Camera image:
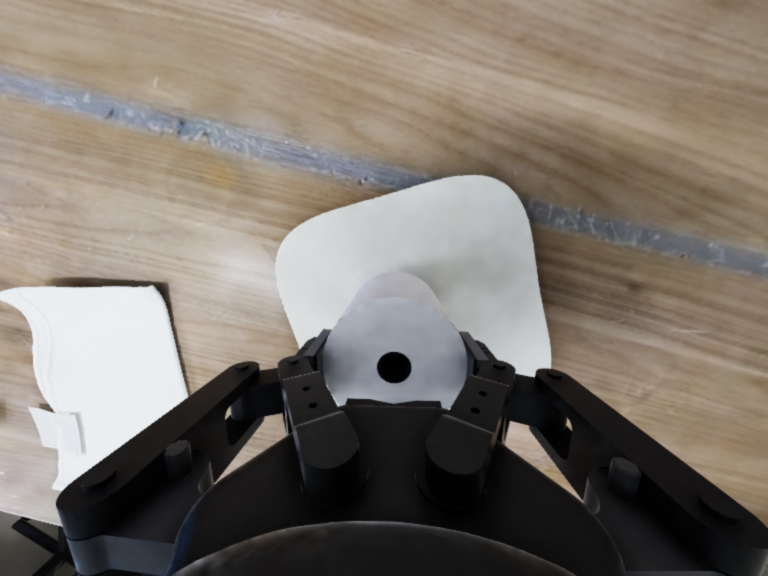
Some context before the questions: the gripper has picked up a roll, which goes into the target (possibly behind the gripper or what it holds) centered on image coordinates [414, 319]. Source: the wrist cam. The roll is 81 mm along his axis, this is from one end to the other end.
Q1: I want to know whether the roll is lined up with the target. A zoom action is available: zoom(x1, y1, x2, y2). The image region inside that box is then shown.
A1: zoom(200, 110, 660, 570)
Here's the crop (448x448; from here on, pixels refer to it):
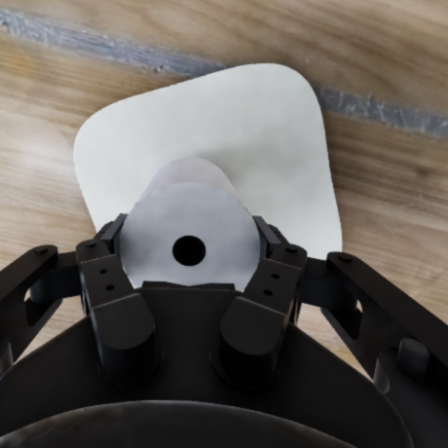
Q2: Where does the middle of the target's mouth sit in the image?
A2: (208, 204)
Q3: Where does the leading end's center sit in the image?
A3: (189, 199)
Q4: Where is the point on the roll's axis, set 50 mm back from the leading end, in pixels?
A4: (189, 225)
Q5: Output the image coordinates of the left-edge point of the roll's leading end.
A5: (147, 205)
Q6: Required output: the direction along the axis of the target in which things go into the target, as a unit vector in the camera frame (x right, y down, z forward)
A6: [0.04, -0.18, 0.98]
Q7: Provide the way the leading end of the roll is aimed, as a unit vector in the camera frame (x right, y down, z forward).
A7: [0.05, -0.21, 0.98]
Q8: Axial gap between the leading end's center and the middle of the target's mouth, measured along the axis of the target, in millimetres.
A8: Hard to tell from this far: roughly 8 to 31 mm. A closer look would help.
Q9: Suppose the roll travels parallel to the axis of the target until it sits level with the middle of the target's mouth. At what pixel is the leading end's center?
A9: (189, 193)
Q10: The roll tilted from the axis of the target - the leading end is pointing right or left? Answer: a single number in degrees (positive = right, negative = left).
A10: 1
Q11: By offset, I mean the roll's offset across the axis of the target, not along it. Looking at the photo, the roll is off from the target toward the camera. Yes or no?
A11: Yes
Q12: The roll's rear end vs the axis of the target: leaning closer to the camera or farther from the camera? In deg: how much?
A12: farther, 2°
